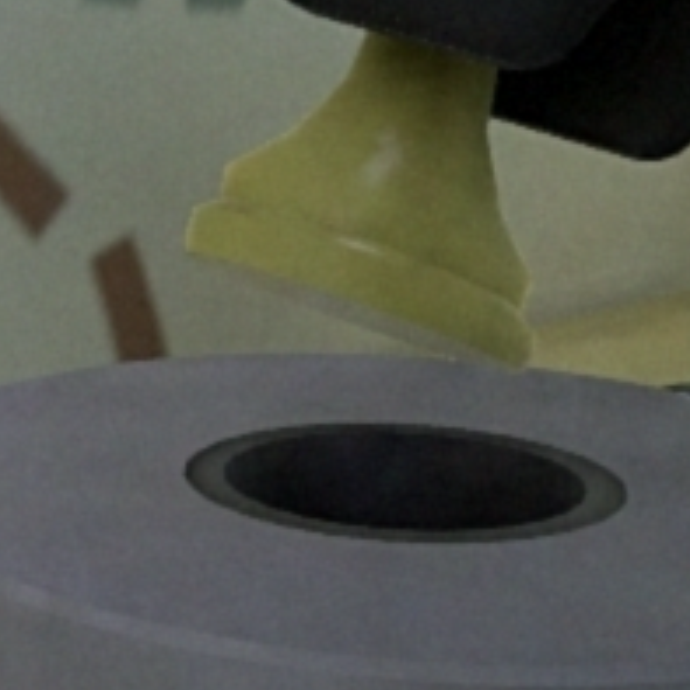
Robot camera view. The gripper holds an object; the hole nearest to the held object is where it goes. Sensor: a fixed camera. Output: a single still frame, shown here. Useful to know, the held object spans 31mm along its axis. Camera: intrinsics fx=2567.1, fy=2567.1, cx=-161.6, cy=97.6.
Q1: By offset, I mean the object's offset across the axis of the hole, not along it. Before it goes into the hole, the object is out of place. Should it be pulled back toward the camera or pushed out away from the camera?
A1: Pushed out
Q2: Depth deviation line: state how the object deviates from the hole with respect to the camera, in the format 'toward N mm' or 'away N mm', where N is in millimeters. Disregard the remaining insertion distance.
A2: toward 5.7 mm
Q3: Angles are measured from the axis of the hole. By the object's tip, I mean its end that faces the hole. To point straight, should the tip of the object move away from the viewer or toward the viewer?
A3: away
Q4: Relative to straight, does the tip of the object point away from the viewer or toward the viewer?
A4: toward
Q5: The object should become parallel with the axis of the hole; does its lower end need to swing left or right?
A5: Right
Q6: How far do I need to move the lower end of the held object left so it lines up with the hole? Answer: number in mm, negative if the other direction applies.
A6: -2.7
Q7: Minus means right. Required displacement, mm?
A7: -2.7 mm
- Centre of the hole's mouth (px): (403, 478)
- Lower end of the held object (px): (350, 312)
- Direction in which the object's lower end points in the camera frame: [-0.35, 0.93, -0.08]
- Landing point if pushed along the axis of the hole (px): (343, 509)
